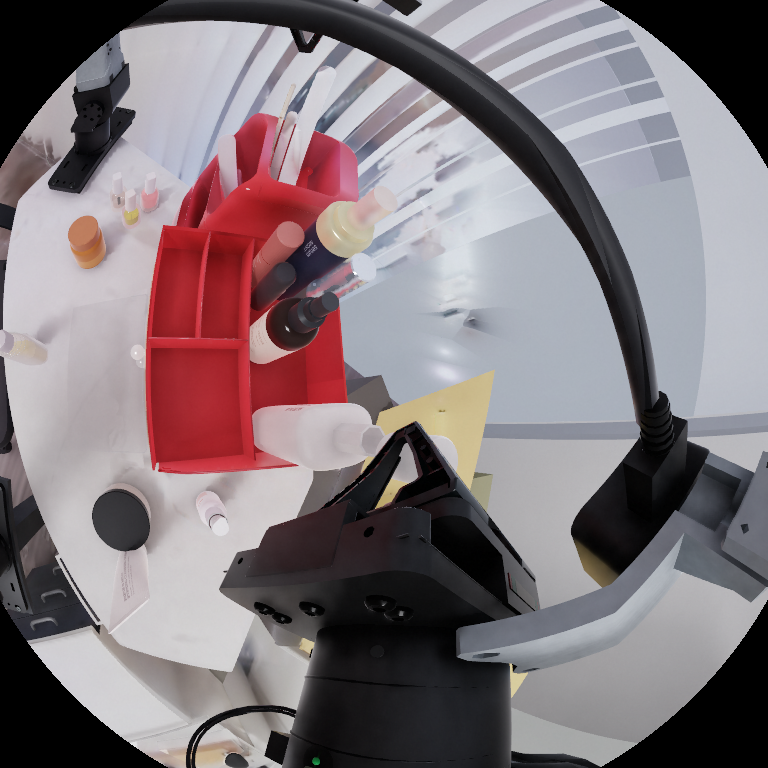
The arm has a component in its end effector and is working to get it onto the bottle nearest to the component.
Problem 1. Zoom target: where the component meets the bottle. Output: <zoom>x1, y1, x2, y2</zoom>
<zoom>330, 400, 430, 500</zoom>
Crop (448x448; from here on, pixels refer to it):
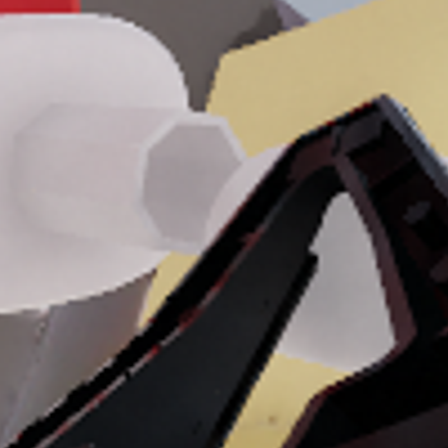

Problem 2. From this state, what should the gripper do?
Swing the component's tail end 6.8° further from the camera, pivoting on its leading end. Shift the component 6.8 mm toward the top of the picture. Then slide it straight on.
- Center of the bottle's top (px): [193, 182]
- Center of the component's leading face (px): [292, 248]
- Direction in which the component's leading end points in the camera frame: [-0.55, 0.09, 0.83]
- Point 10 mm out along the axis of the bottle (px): [241, 188]
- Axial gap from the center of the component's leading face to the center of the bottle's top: 21.8 mm
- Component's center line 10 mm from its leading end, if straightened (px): [349, 257]
